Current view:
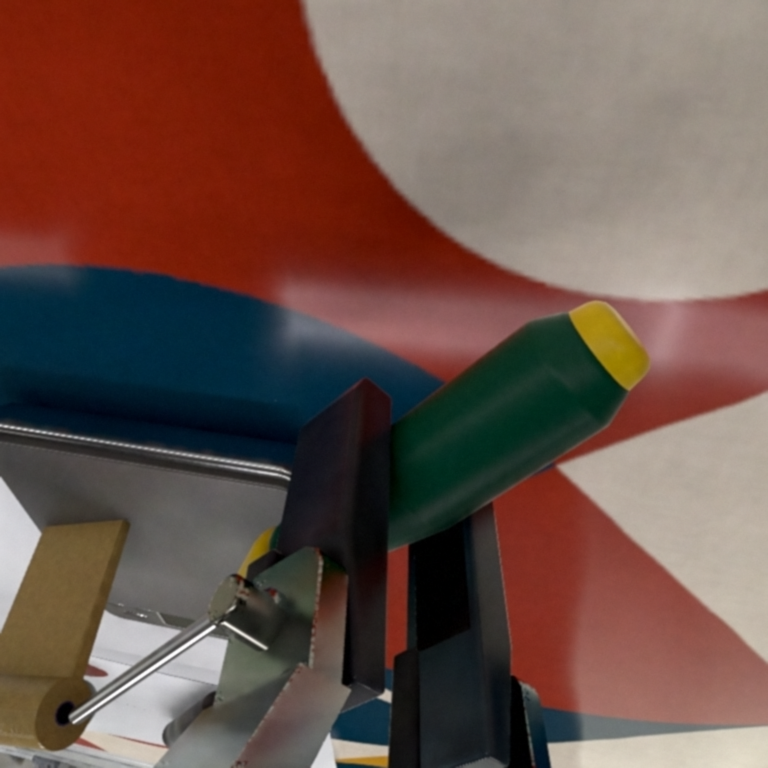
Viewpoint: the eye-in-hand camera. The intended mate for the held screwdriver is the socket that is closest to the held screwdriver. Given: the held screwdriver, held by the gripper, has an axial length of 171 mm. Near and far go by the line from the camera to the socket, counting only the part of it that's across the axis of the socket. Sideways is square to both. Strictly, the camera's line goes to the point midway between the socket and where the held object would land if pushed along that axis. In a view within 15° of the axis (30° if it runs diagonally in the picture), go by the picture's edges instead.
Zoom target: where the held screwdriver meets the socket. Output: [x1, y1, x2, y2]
[0, 618, 150, 768]
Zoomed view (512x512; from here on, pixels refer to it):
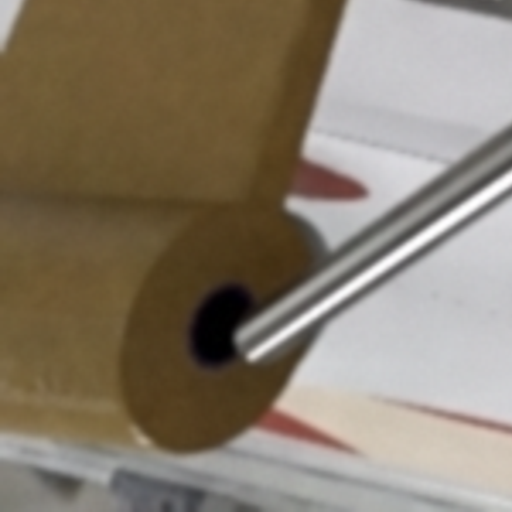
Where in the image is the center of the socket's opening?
(222, 326)
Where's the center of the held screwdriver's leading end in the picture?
(256, 338)
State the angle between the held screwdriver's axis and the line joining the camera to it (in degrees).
32°
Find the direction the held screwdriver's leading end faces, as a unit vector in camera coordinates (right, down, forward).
[-0.72, 0.57, 0.40]
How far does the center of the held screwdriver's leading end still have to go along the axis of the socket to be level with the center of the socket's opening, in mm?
6.1 mm
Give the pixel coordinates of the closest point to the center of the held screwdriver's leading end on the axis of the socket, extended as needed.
(274, 330)
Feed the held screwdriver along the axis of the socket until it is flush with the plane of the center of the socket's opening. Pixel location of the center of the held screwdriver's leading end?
(204, 333)
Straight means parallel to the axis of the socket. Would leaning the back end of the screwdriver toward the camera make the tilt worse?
Yes
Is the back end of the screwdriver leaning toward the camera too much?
Yes
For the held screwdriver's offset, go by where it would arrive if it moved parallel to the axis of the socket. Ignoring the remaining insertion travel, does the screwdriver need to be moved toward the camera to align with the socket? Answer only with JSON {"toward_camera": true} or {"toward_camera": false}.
{"toward_camera": false}
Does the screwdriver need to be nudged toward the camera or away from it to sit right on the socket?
Away from it
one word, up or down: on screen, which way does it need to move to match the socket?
up
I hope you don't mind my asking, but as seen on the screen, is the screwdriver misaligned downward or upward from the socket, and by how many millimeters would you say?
Downward, 0.6 mm
